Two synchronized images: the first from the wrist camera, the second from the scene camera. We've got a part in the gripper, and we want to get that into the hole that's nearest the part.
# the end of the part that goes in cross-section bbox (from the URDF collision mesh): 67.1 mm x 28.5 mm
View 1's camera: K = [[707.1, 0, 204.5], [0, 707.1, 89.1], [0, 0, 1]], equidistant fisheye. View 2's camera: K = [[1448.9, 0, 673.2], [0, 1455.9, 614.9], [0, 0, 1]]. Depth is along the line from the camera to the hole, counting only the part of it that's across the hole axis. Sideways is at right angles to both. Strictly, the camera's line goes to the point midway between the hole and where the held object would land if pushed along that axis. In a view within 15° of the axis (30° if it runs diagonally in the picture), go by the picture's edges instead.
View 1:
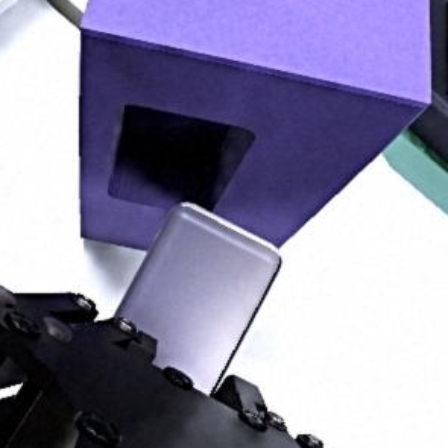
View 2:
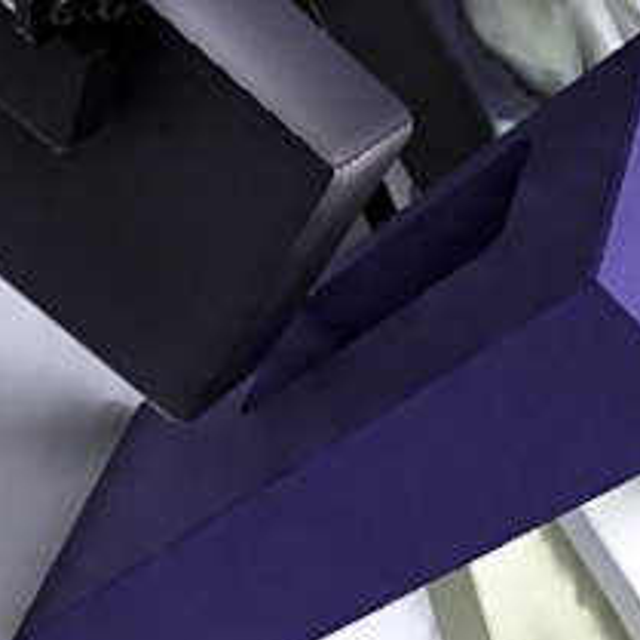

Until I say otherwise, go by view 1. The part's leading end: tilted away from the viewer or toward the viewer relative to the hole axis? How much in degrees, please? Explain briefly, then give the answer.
If it were straight, the part would be seen about 73° from end-on
It's seen about 87° from end-on
Its back end leans 87 - 73 = 14° away from the viewer, so its leading end points toward the viewer
Answer: 14° toward
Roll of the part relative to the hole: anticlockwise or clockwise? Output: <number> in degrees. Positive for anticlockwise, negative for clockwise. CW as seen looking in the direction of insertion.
1
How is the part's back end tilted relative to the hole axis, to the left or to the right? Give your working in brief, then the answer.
Leading end at [222, 227]
30 mm back along its center line: [170, 326]
If it were straight, that would be at [206, 337]
The difference has a component of 36.3 px to the left
At about 3.86 px/mm, that's 36.3 / 3.86 = 9.4 mm
Its back end leans asin(9.4 / 30) = 18° that way, so its leading end points to the right
Answer: left
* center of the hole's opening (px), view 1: [170, 169]
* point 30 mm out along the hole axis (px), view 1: [151, 275]
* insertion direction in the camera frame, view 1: [0.15, -0.87, 0.46]
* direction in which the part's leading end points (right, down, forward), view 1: [0.46, -0.86, 0.22]
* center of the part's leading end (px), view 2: [299, 284]
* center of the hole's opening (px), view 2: [380, 280]
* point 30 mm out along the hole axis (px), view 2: [250, 160]
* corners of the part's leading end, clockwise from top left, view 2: [344, 177], [424, 121], [264, 367], [185, 433]
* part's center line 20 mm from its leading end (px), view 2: [205, 202]
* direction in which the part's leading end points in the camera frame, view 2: [0.75, 0.64, 0.17]
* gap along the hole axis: 13.5 mm
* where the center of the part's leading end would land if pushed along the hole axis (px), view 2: [359, 336]
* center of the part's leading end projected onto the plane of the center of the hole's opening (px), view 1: [229, 180]
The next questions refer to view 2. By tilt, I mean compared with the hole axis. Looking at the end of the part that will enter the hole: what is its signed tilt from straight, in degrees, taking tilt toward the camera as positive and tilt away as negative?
23°
